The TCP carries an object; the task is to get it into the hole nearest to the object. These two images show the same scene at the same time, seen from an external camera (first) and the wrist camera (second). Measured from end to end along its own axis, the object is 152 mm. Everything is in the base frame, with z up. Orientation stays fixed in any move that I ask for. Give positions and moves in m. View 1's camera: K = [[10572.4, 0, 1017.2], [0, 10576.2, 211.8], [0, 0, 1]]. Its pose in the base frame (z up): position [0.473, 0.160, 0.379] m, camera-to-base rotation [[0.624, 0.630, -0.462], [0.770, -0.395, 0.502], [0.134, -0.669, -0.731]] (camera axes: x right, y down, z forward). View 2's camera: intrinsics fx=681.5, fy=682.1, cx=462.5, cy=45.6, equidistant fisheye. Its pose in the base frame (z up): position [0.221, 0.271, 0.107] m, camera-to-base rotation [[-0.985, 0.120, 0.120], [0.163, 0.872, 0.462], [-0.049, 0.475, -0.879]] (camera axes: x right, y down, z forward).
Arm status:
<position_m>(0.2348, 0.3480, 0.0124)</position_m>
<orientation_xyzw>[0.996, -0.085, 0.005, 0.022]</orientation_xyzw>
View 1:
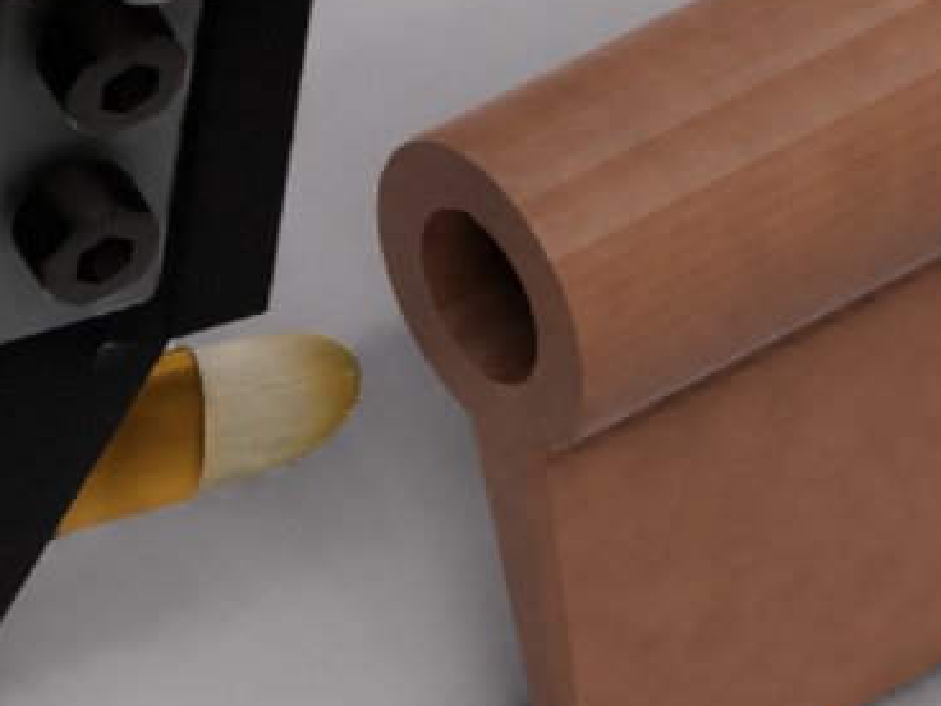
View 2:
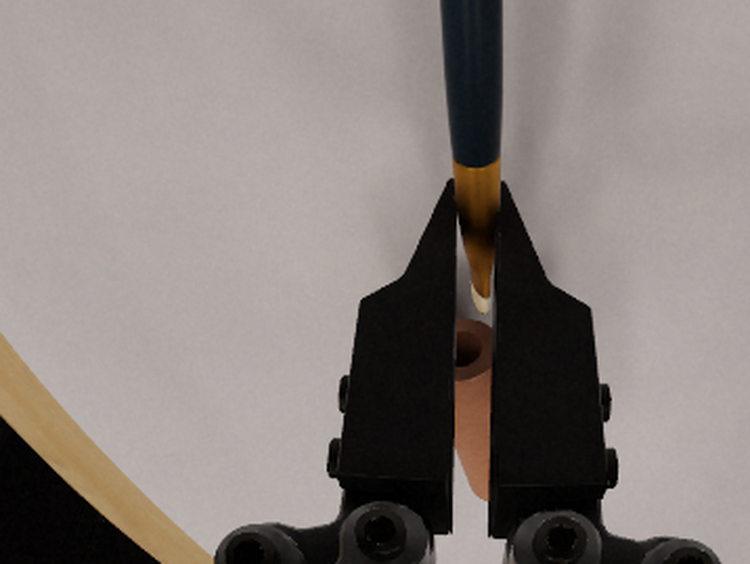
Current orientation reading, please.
[0.996, -0.085, 0.005, 0.022]

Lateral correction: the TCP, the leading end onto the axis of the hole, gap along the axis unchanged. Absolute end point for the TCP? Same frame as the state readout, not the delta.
(0.2389, 0.3480, 0.0202)
